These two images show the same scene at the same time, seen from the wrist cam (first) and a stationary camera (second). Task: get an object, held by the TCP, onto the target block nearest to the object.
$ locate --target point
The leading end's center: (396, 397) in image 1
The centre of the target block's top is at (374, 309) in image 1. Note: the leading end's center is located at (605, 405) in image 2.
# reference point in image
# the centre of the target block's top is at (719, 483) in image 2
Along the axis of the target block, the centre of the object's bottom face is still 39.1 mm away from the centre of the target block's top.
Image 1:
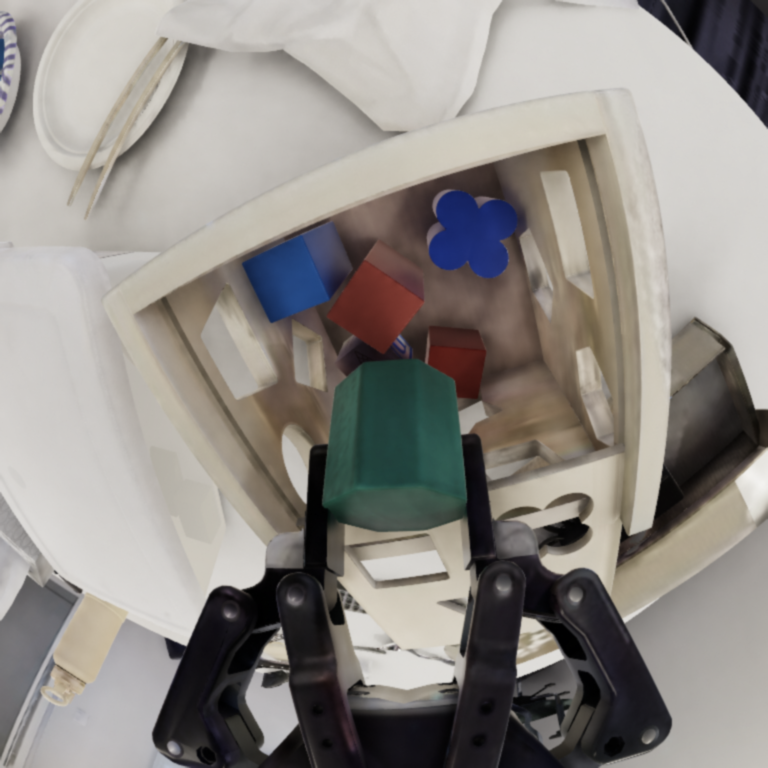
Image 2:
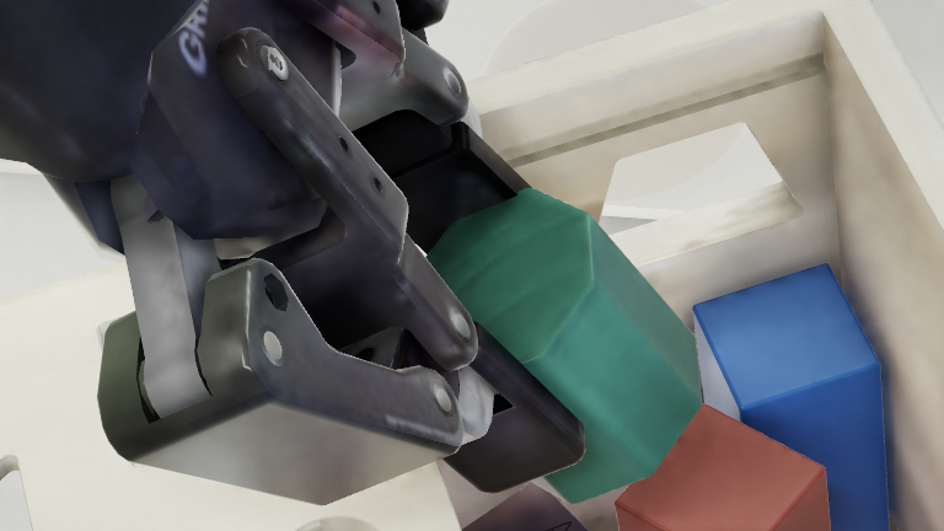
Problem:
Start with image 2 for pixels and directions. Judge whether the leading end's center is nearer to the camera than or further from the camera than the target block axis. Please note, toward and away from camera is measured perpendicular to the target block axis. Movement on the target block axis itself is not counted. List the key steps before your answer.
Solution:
Image 2: leading end at (605, 405), target block at (719, 483)
Image 1: leading end at (396, 397), target block at (374, 309)
Let g be the gap along the axis, d the offset away from image 2's camera, and s the offset to the right in image 2
s ≈ -18.6 mm
In image 2 it looks 16.3 mm out along the axis: 0.6 g + 0.8 d + 0.02 s = 16.3
In image 1 it looks 16.3 mm across the axis (right is positive): -0.88 d - 0.47 s = 16.3
Solving: g = 39.2 mm, d = -8.6 mm
Answer: Nearer

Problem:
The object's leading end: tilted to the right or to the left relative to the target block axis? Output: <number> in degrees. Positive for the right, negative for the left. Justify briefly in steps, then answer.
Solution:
Leading end at (605, 405)
30 mm back along its center line: (522, 315)
If it were straight, that would be at (587, 296)
The difference has a component of 67.2 px to the left
At about 5.82 px/mm, that's 67.2 / 5.82 = 11.5 mm
Its tail end leans asin(11.5 / 30) = 23° that way, so its leading end points to the right
Answer: 23
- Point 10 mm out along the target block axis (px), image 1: (371, 317)
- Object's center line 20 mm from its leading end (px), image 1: (396, 451)
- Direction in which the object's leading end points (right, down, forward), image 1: [0.02, -0.79, 0.62]
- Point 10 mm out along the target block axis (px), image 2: (715, 451)
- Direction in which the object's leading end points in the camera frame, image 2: [0.51, 0.55, 0.66]
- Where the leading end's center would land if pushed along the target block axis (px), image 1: (401, 348)
